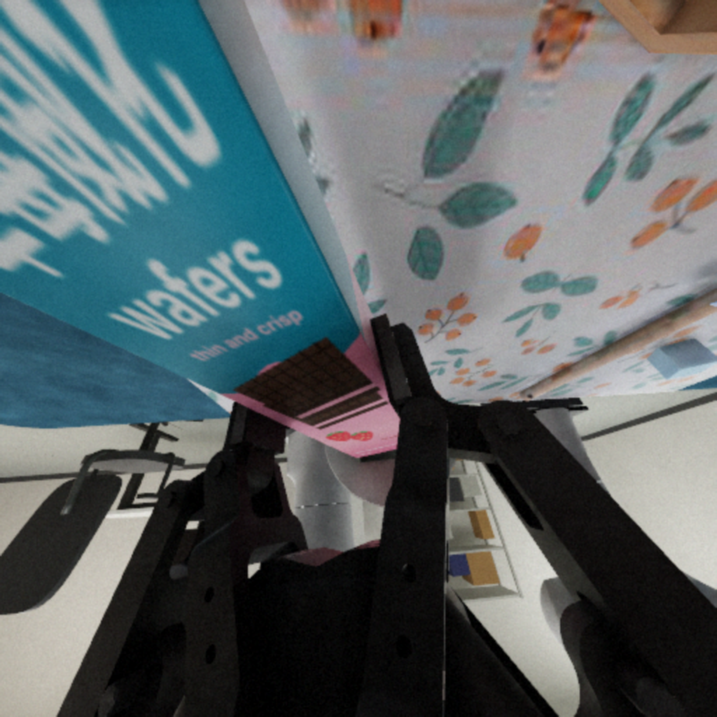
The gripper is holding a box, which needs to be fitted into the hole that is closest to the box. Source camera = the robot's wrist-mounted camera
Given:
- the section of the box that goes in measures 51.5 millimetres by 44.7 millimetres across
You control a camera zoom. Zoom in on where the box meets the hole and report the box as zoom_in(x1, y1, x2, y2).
zoom_in(150, 200, 540, 590)
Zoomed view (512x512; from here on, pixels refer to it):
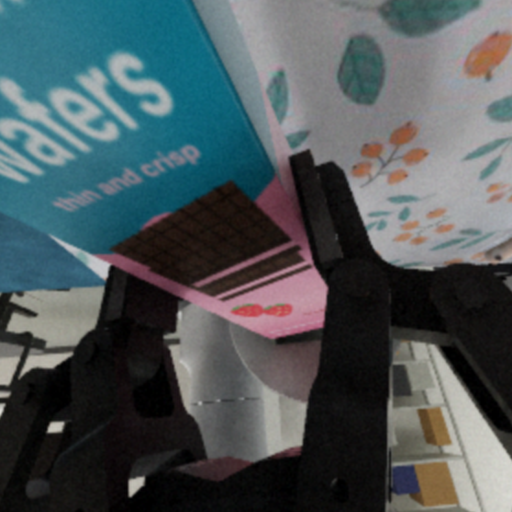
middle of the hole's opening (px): [311, 300]
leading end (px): [305, 291]
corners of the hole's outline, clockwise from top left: [267, 271], [346, 260], [362, 336], [271, 345]
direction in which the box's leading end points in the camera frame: [0.34, 0.51, 0.79]
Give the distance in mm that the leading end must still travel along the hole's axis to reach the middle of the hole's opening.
Can't tell exactly at this size: probably 0 to 17 mm. A closer look would settle it.
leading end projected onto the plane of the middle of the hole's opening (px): [307, 296]
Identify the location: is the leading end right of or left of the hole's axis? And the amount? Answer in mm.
1.8 mm left
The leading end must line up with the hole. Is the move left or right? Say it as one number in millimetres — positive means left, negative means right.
-1.8
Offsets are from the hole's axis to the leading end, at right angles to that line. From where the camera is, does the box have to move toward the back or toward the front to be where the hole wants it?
front
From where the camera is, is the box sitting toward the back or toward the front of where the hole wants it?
back
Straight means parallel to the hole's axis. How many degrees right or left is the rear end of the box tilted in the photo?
9° left.
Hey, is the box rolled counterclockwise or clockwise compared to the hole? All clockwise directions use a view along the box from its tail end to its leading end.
counterclockwise
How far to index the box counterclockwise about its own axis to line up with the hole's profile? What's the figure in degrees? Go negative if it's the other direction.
-5
